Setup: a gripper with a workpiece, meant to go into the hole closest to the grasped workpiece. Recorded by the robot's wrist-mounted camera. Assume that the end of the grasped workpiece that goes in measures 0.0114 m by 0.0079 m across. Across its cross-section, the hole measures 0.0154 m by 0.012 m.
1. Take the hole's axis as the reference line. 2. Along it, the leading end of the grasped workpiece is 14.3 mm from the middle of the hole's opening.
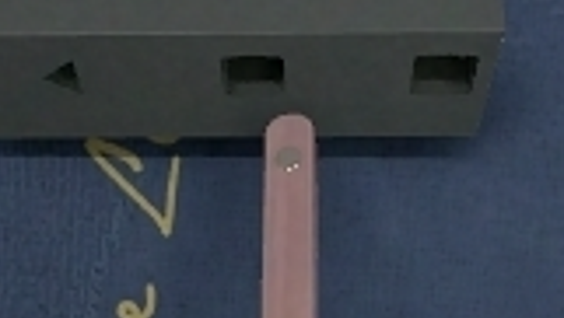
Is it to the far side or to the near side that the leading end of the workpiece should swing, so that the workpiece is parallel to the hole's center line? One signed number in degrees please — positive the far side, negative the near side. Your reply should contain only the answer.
1.9
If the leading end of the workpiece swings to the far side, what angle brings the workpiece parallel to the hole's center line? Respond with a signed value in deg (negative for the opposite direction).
1.9
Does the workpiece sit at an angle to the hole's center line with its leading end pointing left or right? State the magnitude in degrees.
left, 0.7 deg
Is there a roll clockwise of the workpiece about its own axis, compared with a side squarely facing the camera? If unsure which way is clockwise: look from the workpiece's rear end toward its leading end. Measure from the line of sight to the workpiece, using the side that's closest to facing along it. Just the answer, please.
no
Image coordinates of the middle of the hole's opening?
(253, 77)
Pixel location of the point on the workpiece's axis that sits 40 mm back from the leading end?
(289, 269)
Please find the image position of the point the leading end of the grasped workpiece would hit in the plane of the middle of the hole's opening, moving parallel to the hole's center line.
(292, 79)
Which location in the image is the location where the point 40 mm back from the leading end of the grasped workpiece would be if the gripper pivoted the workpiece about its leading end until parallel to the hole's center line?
(287, 265)
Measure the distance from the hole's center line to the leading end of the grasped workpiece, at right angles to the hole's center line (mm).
9.7 mm
